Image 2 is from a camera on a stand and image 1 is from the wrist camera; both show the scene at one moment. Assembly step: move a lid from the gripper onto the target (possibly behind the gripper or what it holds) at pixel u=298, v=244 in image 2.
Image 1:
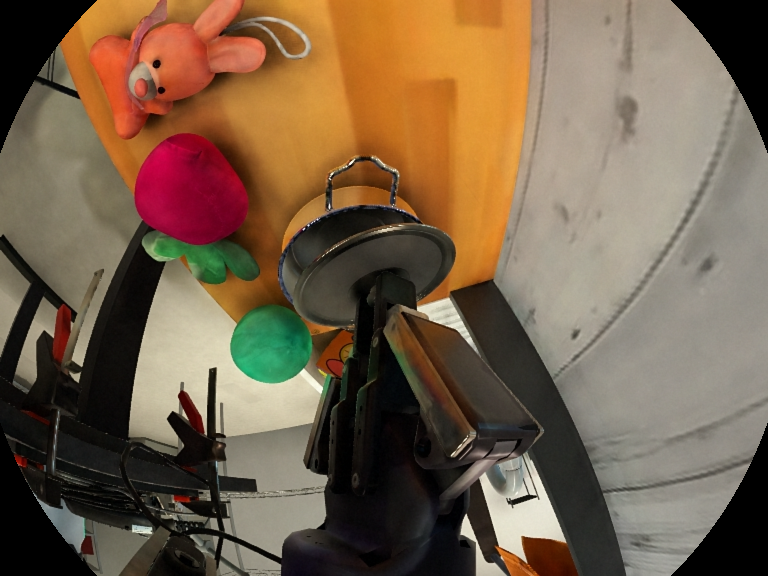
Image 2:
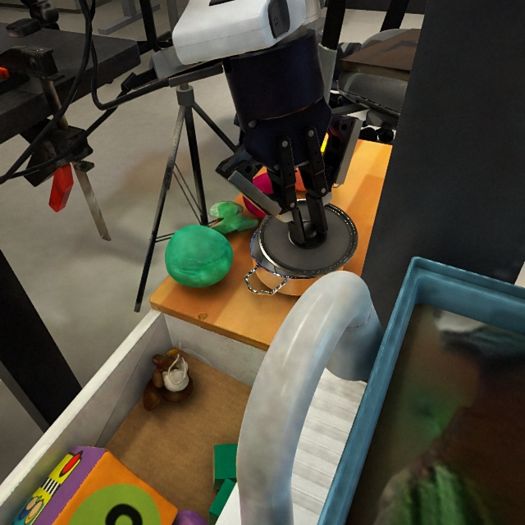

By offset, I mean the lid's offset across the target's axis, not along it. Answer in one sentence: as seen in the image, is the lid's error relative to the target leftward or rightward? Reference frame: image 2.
Its error is rightward.
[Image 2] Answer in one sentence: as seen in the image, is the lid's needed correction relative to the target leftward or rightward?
Its needed correction is leftward.
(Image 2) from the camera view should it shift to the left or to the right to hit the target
to the left
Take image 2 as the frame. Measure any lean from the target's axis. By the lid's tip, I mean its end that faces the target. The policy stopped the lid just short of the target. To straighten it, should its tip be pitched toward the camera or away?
Its tip should be pitched toward the camera.
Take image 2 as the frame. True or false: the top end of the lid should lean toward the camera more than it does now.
False
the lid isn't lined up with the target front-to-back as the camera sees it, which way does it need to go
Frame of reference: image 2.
back, away from the camera
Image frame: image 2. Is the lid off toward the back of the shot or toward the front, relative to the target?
Toward the front
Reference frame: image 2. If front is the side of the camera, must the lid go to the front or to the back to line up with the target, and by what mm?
To the back, 1.4 mm.
